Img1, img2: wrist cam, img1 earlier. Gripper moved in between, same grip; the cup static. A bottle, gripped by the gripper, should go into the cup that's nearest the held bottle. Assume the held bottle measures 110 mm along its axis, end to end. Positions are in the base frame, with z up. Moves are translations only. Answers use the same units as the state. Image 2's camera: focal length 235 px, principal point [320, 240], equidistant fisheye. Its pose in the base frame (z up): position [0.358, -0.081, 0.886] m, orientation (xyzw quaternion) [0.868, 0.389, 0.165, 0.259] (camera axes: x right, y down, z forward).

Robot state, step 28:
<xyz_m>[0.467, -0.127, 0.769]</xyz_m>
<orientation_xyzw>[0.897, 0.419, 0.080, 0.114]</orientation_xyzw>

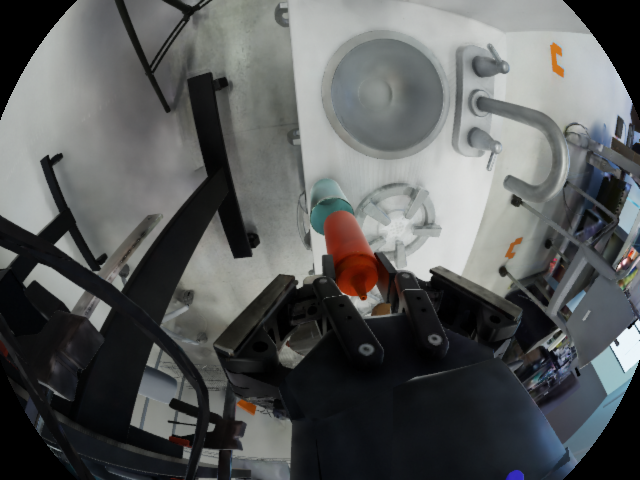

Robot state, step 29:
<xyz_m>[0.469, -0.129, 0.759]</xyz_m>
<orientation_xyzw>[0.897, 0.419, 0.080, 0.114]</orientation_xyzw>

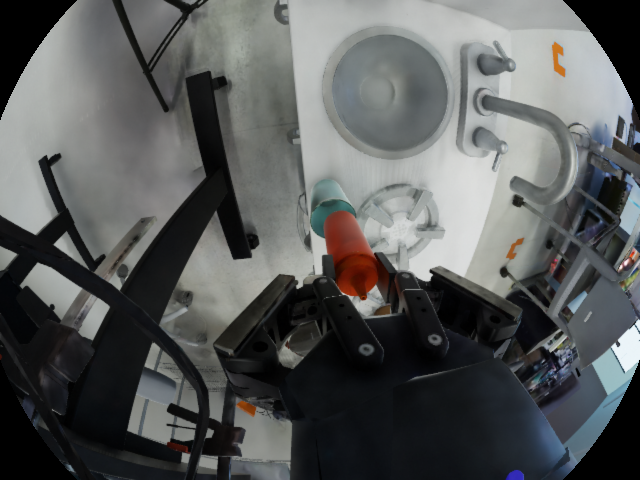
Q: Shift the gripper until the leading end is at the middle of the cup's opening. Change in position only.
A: [-0.007, -0.002, -0.005]
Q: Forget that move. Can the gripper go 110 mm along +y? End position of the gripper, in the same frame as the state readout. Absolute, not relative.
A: [0.469, -0.019, 0.759]
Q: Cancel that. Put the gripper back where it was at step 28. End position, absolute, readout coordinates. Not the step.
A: [0.467, -0.127, 0.769]
